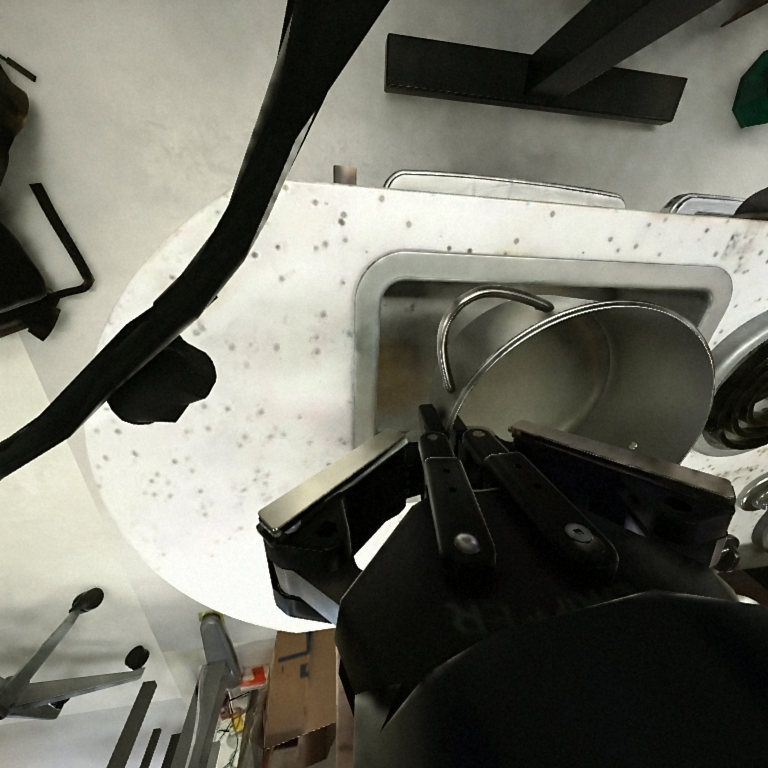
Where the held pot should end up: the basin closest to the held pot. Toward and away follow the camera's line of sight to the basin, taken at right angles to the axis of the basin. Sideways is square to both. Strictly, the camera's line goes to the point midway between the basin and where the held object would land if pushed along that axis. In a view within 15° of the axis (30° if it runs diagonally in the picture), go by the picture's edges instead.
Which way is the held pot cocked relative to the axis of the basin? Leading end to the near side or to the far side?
Far side

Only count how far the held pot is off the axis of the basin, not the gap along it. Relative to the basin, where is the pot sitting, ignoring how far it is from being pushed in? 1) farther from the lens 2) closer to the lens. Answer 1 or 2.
2

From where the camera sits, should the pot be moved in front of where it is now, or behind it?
behind

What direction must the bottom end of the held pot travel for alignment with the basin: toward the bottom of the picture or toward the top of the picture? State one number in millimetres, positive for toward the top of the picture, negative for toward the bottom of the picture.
-0.8
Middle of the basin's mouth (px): (531, 400)
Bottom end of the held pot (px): (514, 384)
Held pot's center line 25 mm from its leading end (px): (534, 403)
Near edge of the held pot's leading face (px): (459, 338)
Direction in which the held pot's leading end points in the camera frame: [-0.09, -0.43, 0.90]
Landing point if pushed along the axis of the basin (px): (507, 379)
